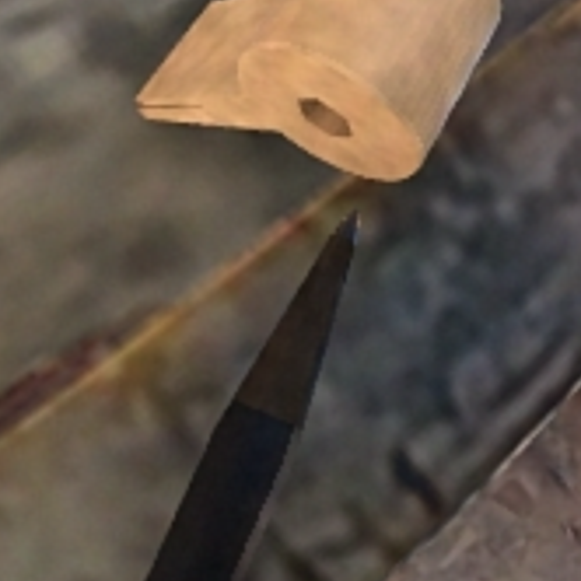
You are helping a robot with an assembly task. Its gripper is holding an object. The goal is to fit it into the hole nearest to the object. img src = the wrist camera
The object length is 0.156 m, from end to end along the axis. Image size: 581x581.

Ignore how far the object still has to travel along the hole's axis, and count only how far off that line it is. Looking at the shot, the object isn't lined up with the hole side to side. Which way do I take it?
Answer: Left

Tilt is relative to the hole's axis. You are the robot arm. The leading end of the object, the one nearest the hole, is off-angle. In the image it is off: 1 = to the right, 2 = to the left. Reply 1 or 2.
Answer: 2

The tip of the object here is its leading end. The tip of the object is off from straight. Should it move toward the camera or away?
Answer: away

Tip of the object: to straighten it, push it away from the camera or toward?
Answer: Away

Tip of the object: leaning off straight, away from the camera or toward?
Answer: Toward
